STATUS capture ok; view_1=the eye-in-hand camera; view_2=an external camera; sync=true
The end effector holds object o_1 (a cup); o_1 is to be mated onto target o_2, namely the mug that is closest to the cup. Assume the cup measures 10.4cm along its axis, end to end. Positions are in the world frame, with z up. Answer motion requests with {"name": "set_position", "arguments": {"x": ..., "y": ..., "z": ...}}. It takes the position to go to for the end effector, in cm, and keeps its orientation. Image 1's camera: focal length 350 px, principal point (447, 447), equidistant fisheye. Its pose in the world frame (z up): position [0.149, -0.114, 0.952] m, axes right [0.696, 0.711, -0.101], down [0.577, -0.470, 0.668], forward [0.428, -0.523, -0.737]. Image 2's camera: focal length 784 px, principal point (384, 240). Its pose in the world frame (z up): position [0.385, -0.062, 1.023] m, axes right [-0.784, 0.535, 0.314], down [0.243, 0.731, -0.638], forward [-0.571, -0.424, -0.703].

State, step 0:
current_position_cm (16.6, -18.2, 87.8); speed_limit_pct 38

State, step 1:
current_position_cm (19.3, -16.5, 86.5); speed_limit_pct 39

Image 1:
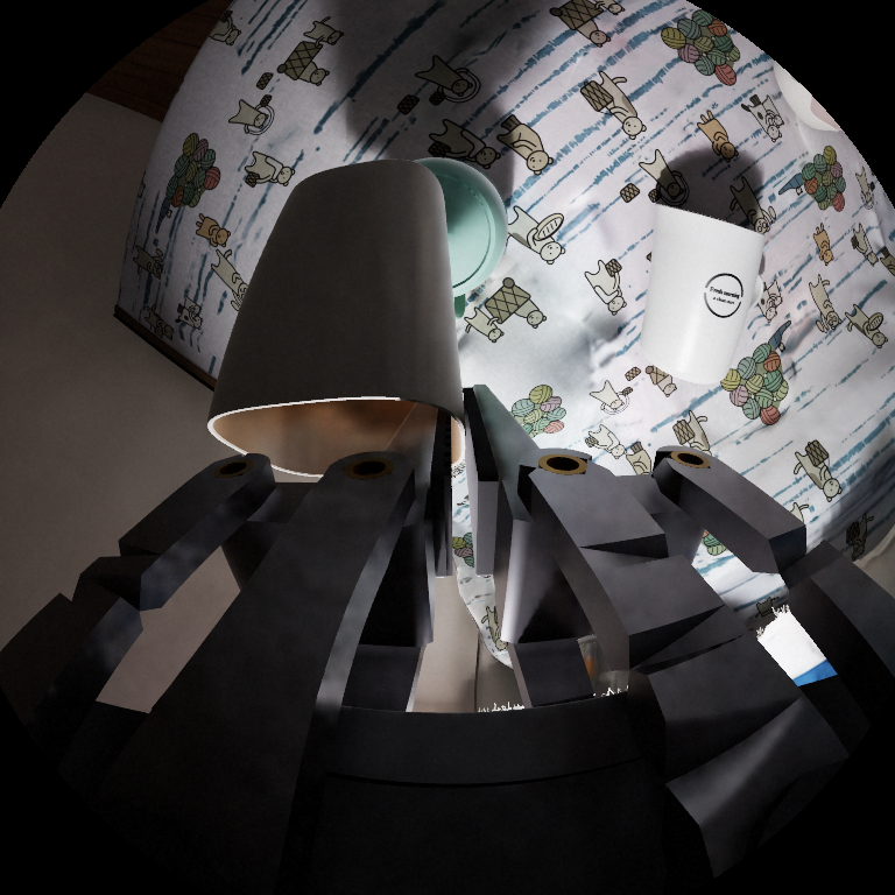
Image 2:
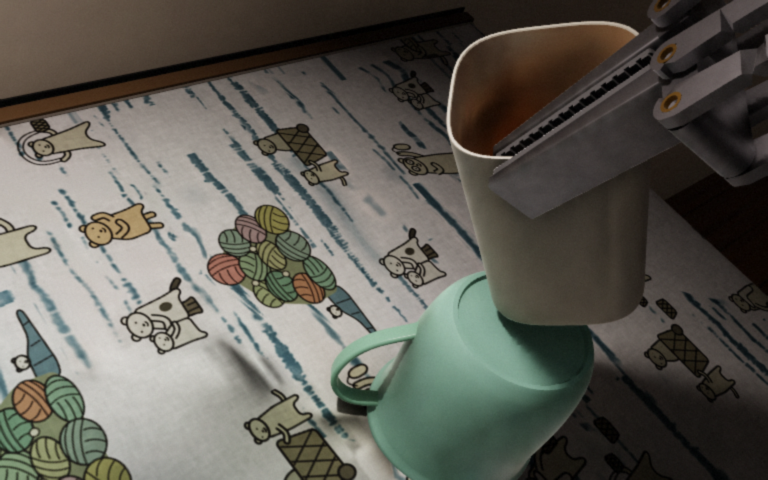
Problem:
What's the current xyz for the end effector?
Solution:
(19.3, -16.5, 86.5)
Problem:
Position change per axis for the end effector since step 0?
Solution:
(2.7, 1.7, -1.3)
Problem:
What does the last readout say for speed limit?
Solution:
39%
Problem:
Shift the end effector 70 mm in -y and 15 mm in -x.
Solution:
{"name": "set_position", "arguments": {"x": 17.8, "y": -23.5, "z": 86.5}}
